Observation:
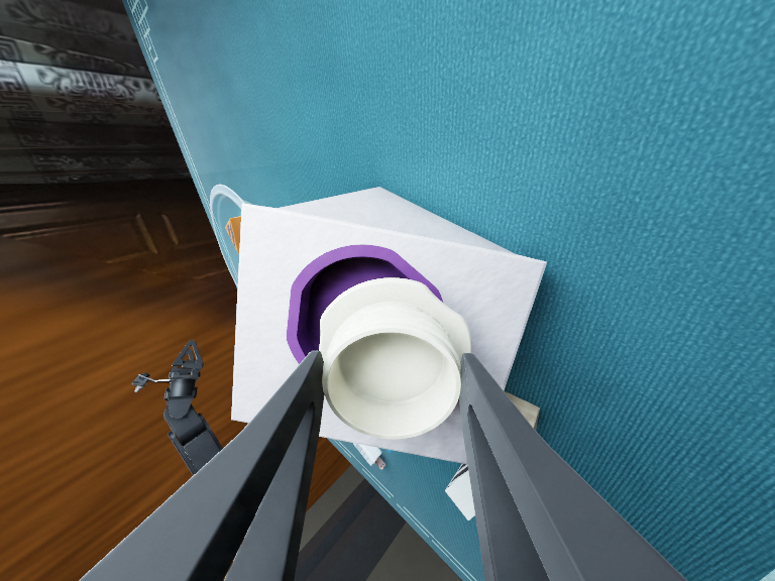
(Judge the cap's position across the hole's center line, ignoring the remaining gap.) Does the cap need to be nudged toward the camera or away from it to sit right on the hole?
Toward it

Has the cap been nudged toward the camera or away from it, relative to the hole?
Away from it

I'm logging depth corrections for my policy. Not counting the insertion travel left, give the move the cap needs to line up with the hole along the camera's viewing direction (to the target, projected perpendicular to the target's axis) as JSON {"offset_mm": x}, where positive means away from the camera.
{"offset_mm": -1.1}

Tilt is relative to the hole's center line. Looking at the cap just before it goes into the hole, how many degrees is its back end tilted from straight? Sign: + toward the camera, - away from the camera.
-7°

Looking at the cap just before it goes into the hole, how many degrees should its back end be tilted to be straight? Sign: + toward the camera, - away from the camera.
+7°

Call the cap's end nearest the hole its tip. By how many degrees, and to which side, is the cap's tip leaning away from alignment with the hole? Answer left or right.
2 degrees, left

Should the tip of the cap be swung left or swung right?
It should be swung right.

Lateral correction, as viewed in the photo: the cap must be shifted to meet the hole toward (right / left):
Left
